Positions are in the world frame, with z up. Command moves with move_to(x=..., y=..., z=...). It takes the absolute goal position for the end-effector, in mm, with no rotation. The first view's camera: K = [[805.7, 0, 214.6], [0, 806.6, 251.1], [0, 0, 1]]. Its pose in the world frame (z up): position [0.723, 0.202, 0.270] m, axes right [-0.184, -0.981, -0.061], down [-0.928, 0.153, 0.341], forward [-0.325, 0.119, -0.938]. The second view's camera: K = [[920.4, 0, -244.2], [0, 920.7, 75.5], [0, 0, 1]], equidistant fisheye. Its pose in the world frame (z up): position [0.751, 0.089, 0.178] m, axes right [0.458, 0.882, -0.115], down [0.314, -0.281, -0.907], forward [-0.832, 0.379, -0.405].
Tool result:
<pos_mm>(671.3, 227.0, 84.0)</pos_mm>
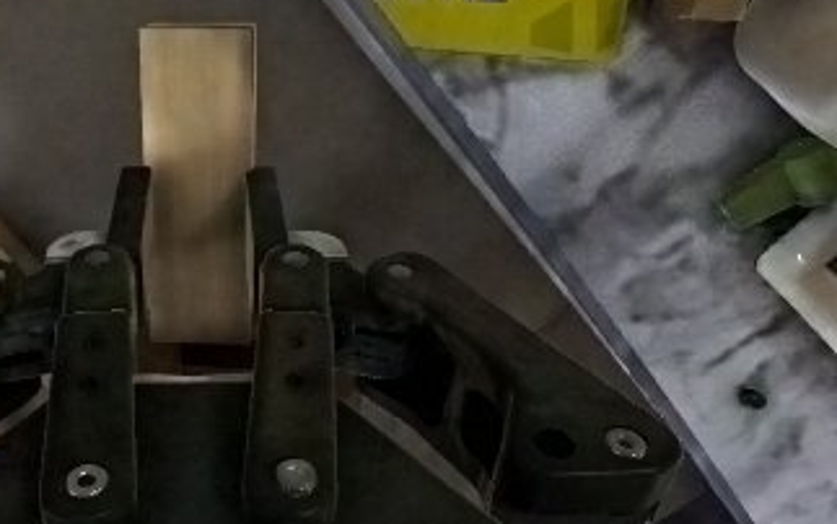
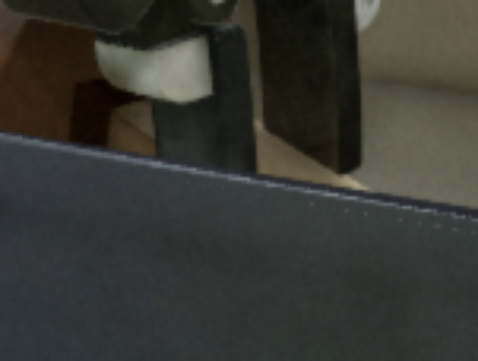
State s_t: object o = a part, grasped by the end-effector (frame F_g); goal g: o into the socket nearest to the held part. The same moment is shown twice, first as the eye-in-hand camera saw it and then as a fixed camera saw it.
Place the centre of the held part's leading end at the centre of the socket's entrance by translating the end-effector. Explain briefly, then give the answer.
Now at (671.3, 227.0, 84.0)
Move by (-4.6, -5.7, 4.5)
x: 671.3 - 4.6 = 666.7
y: 227.0 - 5.7 = 221.3
z: 84.0 + 4.5 = 88.5
Final answer: move_to(x=666.7, y=221.3, z=88.5)
